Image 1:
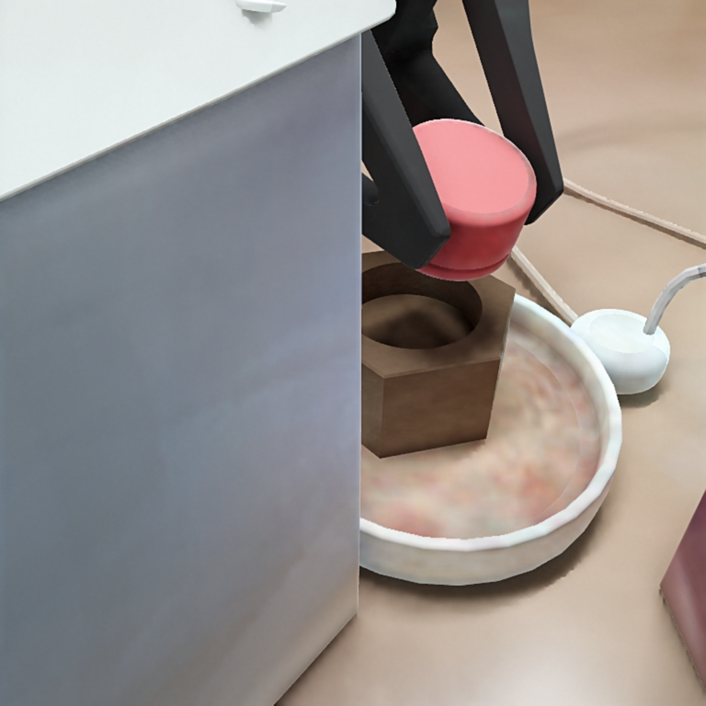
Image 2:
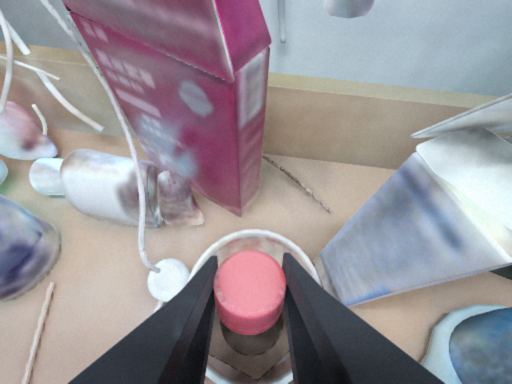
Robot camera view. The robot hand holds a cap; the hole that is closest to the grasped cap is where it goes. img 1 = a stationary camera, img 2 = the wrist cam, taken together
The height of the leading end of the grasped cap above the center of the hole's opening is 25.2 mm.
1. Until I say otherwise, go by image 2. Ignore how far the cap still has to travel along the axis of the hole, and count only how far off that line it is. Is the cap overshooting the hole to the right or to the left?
left

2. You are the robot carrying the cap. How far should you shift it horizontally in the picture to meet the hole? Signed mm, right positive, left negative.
+1.8 mm

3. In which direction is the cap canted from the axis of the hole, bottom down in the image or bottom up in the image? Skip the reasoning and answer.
down

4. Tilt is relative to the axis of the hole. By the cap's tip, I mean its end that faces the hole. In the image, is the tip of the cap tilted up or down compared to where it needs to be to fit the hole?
down

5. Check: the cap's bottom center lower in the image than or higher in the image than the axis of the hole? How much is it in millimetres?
higher, 6.5 mm

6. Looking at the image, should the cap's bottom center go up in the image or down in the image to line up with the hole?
down

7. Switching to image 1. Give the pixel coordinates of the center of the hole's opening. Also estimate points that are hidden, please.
(411, 302)

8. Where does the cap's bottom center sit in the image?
(443, 225)

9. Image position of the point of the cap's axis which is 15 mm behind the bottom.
(463, 176)

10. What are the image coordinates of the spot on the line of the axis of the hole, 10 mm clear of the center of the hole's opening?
(414, 270)

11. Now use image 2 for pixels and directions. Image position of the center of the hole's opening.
(251, 317)

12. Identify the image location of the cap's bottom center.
(249, 297)

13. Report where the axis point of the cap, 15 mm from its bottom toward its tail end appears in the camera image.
(250, 281)

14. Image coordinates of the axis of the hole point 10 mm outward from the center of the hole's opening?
(252, 315)

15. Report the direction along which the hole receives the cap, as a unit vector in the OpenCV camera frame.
[-0.03, 0.53, 0.85]

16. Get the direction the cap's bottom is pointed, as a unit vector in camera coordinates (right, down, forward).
[-0.04, 0.76, 0.65]

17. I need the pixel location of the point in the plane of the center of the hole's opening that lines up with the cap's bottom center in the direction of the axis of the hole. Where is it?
(248, 304)

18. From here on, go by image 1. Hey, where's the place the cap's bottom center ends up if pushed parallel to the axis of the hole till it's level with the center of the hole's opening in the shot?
(434, 313)
